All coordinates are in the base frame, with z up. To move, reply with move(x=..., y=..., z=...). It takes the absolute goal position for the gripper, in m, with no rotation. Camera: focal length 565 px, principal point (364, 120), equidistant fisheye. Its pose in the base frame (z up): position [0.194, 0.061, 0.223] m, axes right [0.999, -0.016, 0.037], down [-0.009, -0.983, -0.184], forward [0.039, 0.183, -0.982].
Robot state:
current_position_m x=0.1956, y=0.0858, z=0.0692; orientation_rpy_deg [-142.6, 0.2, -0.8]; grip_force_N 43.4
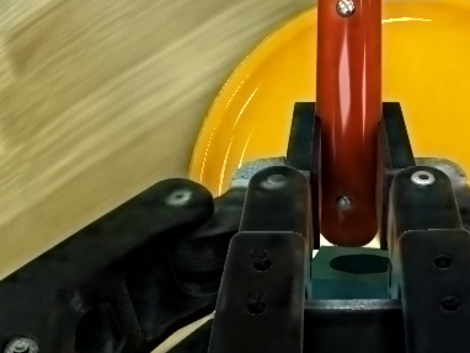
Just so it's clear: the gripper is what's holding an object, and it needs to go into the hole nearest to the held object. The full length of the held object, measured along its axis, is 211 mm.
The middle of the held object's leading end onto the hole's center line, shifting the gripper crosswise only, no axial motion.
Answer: move(x=0.1995, y=0.0858, z=0.0693)

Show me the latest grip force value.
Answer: 43.4 N
